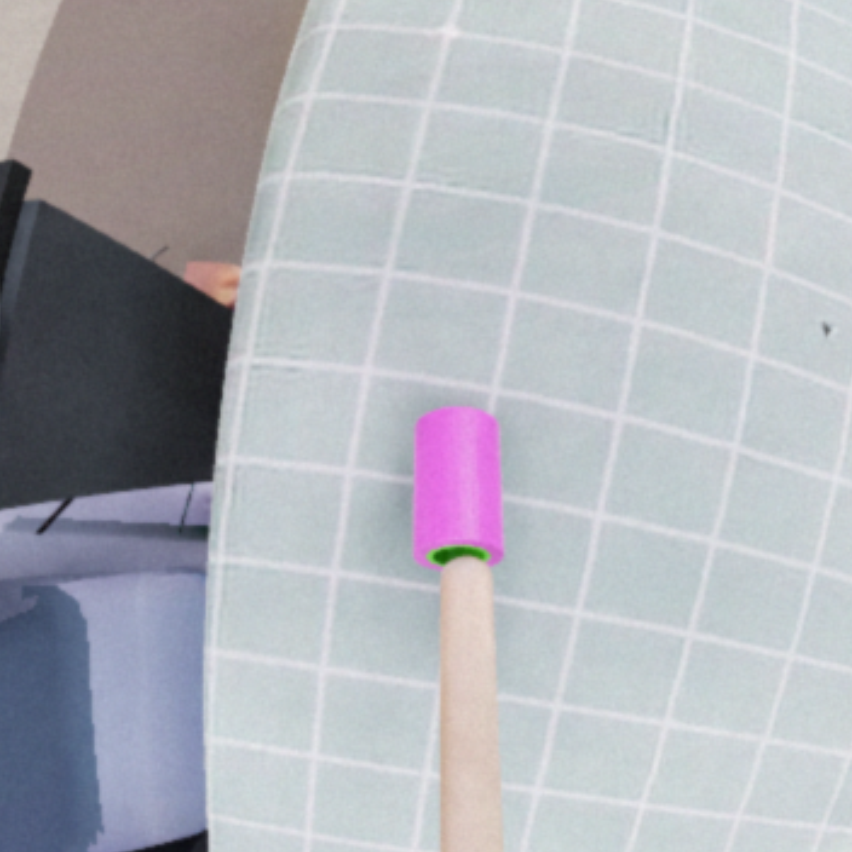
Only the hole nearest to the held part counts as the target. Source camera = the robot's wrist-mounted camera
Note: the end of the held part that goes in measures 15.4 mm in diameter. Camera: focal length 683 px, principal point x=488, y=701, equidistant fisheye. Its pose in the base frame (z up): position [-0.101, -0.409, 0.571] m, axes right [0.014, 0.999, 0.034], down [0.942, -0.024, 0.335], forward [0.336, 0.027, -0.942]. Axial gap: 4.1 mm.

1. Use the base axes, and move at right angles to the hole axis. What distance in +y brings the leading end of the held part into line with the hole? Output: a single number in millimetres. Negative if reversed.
-2.2
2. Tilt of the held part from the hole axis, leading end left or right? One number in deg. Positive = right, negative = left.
0
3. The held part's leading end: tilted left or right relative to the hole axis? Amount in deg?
0°
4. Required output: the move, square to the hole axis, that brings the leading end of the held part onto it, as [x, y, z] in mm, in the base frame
[0.8, -2.2, -1.5]
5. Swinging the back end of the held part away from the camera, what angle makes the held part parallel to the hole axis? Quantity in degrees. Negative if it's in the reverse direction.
20
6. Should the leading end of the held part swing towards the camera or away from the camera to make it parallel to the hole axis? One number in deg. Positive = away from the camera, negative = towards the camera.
-20
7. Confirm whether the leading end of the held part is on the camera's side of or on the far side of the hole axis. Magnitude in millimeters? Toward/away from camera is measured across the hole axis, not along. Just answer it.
1.7 mm to the camera's side
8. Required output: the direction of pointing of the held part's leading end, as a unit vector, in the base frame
[-0.66, 0.00, -0.75]
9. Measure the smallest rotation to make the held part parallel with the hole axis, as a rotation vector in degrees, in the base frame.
[0, 20, 0]
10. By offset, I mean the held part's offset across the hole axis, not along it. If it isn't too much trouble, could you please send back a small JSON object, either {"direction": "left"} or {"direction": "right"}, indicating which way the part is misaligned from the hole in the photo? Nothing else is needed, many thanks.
{"direction": "right"}
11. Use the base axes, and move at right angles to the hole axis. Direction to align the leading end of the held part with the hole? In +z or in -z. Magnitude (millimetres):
Unclear from this view: probably between 4.0 mm -z and 6.0 mm +z. I'd look again from closer, or from another side.
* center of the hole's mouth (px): x=458, y=556
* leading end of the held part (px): x=466, y=567
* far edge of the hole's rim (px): x=459, y=565
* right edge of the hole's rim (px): x=485, y=556
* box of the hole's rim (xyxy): [432, 547, 485, 565]
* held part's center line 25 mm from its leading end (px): x=467, y=635
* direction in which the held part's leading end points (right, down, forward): [-0.03, -0.88, 0.48]
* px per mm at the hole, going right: 3.3
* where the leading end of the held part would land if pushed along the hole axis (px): x=466, y=554
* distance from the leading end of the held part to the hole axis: 2.8 mm
